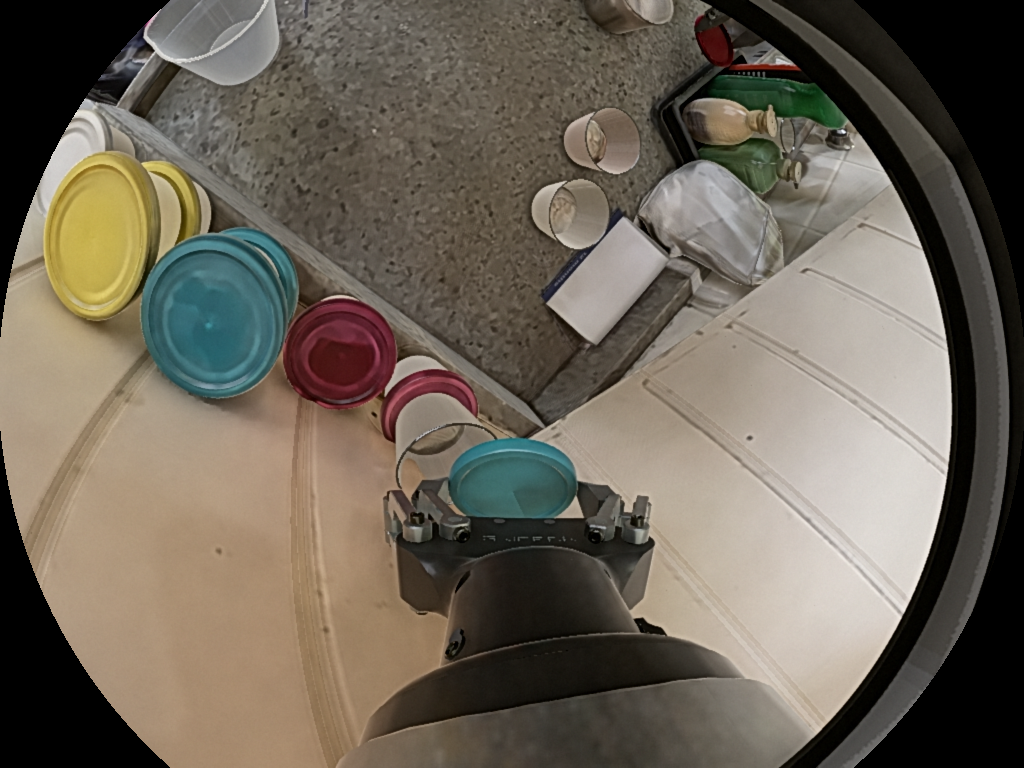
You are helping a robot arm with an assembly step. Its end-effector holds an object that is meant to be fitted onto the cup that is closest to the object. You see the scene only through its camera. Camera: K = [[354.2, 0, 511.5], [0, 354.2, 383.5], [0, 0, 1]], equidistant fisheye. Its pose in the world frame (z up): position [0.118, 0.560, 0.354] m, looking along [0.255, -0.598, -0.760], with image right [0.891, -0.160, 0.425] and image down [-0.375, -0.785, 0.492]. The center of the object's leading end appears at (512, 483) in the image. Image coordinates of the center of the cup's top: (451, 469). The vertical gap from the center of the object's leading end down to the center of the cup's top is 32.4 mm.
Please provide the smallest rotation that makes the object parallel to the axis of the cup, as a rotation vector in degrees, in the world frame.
[2, 24, 0]

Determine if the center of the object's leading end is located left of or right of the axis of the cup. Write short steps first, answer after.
Leading end at (512, 483), cup at (451, 469)
Gap along the axis ≈ 32.4 mm
Pushed straight on, it lands at (492, 451)
Its miss has a component of 45.1 px right
Scale that way ≈ 1.45 px/mm
Offset = 45.1 / 1.45 = 31.1 mm
Final answer: Right

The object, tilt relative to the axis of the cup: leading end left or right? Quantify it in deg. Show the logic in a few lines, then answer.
Leading end at (512, 483)
10 mm back along its center line: (513, 496)
If it were straight, that would be at (519, 494)
The difference has a component of 6.5 px left
At about 1.62 px/mm, that's 6.5 / 1.62 = 4.0 mm
Its tail end leans asin(4.0 / 10) = 24° that way, so its leading end points right
Final answer: 24 degrees right

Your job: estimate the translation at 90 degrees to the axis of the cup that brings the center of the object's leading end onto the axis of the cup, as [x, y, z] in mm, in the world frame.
[-31.4, 1.4, 0.0]

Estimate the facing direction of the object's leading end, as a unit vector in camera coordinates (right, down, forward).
[-0.02, -0.57, 0.82]

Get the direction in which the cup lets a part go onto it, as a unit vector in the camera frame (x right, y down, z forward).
[-0.42, -0.49, 0.76]
